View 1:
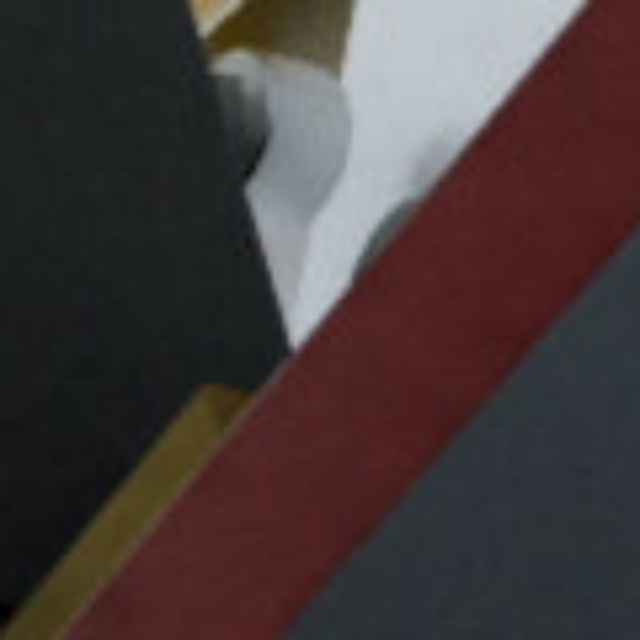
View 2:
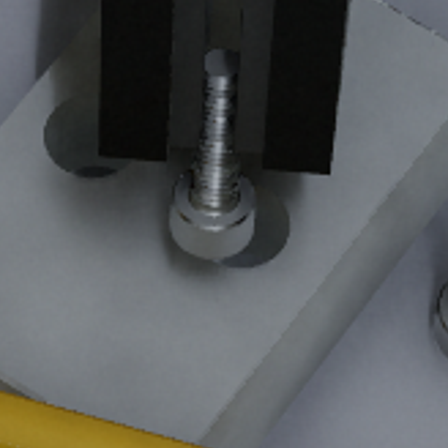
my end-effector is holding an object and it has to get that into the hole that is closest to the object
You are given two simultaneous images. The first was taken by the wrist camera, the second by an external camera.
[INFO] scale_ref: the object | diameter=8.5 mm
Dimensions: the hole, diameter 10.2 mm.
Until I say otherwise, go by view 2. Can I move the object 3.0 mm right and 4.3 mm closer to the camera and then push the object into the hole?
No. That move goes the wrong way. Swing the object's rear end 9° closer to the camera, pivoting on its leading end. Shift the object 3.0 mm right and 4.3 mm farther from the camera. Then guide it straight in.
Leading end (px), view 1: [309, 149]
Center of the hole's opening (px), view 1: [394, 288]
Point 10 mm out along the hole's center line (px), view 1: [236, 221]
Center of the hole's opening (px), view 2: [241, 225]
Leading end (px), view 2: [211, 229]
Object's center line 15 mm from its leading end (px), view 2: [217, 135]
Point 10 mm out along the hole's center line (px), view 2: [242, 177]
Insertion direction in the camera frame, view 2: [-0.06, 0.44, 0.89]
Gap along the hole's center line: 6.7 mm
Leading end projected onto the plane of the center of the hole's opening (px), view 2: [210, 260]
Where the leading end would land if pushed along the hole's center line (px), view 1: [412, 194]

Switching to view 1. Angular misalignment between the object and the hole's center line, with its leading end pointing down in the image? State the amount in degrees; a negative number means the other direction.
-6

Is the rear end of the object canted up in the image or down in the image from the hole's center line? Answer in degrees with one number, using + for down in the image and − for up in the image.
6
